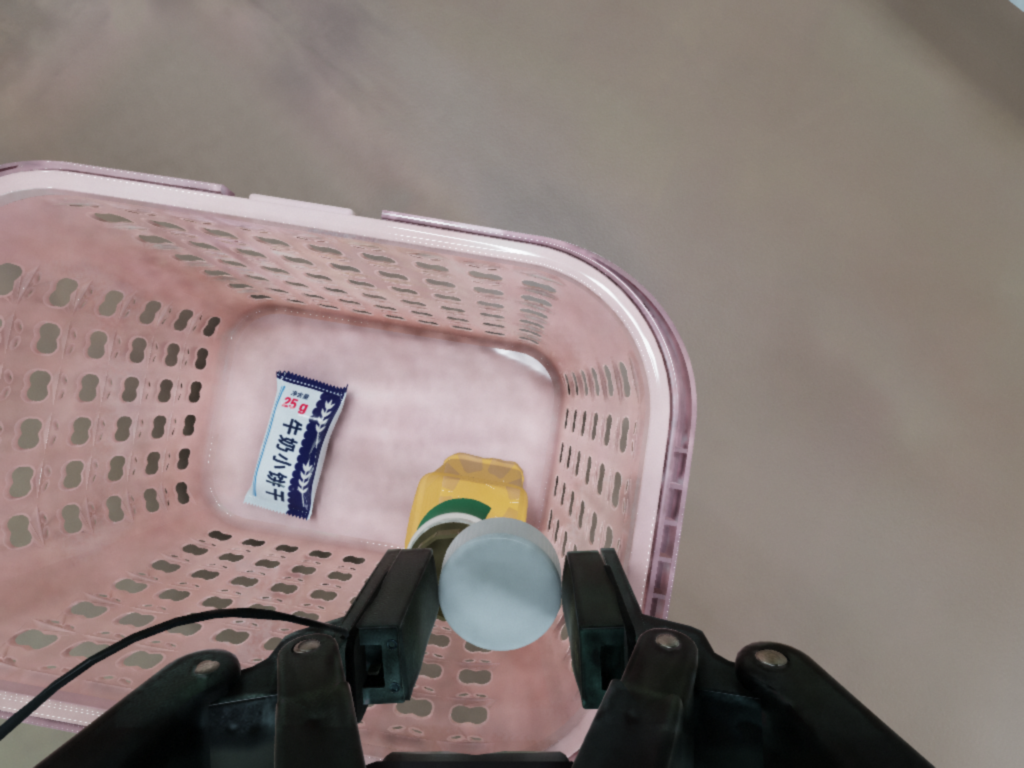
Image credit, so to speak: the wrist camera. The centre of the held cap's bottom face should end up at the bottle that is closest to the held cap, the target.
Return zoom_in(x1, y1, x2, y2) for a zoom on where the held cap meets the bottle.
zoom_in(320, 380, 620, 680)
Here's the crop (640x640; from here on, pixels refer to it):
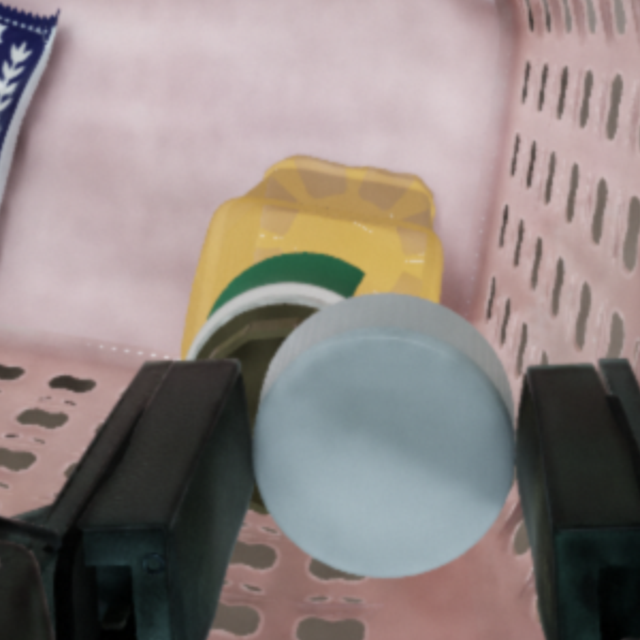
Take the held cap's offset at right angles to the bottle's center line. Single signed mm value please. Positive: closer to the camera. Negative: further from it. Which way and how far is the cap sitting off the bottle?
15.2
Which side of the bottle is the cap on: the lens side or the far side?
the lens side
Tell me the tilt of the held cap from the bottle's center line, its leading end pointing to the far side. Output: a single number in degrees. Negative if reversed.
-8
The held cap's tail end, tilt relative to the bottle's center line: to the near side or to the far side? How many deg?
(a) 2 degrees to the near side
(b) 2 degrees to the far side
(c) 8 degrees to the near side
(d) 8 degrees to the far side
d
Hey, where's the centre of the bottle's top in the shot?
(278,421)
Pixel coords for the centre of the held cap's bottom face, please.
(386,413)
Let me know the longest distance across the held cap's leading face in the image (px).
254 px
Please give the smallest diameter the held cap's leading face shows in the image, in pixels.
239 px
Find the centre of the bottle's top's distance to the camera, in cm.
20.6 cm
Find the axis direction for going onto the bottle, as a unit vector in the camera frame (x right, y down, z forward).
[0.01, 0.03, 1.00]
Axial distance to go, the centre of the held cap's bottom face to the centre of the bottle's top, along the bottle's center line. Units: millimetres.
26.6 mm
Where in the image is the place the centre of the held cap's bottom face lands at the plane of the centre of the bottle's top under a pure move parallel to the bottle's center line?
(391,361)
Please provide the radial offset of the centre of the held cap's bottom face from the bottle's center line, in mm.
22.8 mm
